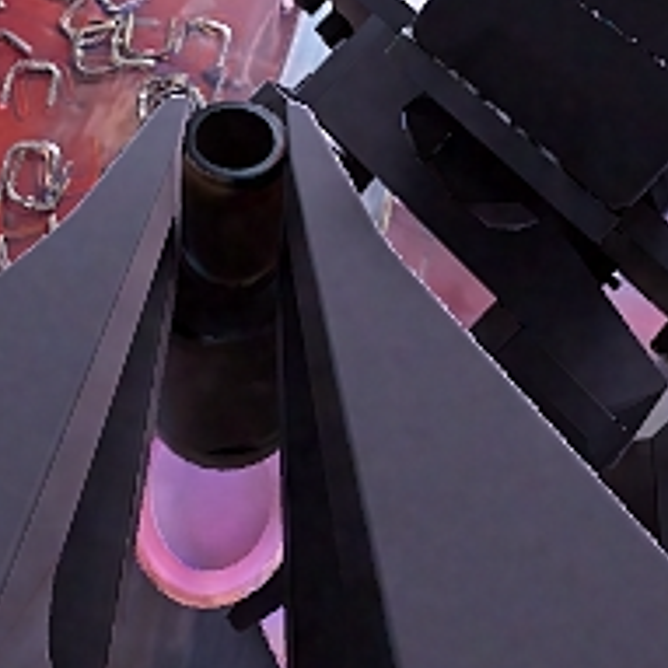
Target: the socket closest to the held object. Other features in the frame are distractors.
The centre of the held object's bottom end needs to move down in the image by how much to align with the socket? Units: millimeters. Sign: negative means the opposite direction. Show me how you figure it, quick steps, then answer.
Bottom at (223, 375), socket at (210, 484)
Gap along the axis ≈ 24.9 mm
Pushed straight in, it lands at (223, 393)
Its miss has a component of 91.1 px up in the image
Scale that way ≈ 6.89 px/mm
Offset = 91.1 / 6.89 = 13.2 mm
Answer: 13.2

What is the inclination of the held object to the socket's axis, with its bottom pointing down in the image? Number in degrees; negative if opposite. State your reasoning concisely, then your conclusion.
Bottom at (223, 375)
50 mm back along its center line: (233, 152)
If it were straight, that would be at (225, 313)
The difference has a component of 168.3 px up in the image
At about 8.85 px/mm, that's 168.3 / 8.85 = 19.0 mm
Its top leans asin(19.0 / 50) = 22° that way, so its bottom points down in the image
Answer: 22

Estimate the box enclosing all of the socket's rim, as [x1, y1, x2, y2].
[131, 389, 289, 592]

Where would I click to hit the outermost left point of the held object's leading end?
(138, 374)

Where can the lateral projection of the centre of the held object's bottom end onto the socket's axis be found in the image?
(208, 480)

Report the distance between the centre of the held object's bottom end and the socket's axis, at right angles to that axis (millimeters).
13.4 mm
